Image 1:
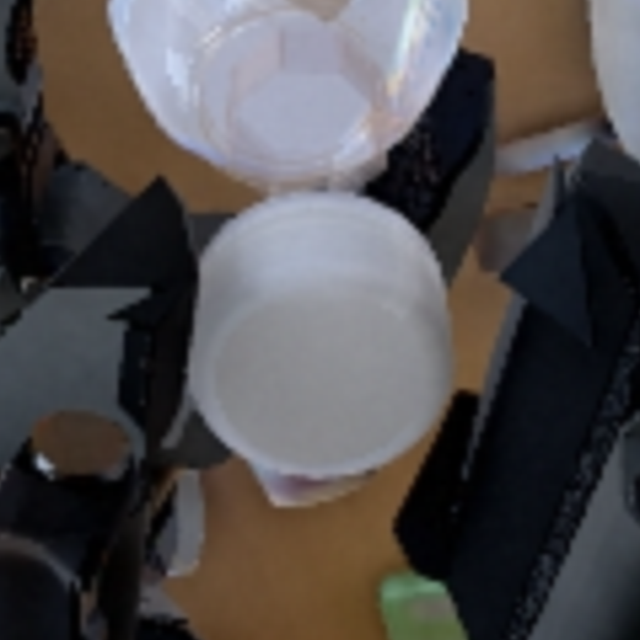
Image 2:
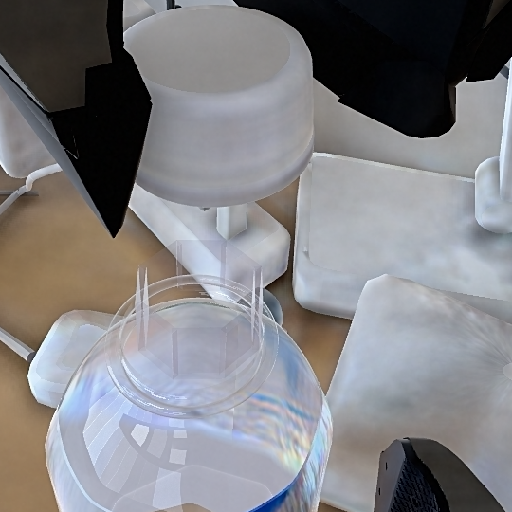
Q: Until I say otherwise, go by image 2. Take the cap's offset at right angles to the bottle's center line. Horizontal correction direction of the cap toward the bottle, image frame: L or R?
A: L

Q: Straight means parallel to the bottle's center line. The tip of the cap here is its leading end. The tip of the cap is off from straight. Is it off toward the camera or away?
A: toward

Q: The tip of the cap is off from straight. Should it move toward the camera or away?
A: away

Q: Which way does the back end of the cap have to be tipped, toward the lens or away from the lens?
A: Toward the lens

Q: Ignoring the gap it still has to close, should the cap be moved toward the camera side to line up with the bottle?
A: No

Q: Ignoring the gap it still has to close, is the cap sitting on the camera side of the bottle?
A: Yes

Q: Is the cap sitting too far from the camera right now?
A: No

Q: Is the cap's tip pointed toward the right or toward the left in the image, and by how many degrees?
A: Toward the right, 4°
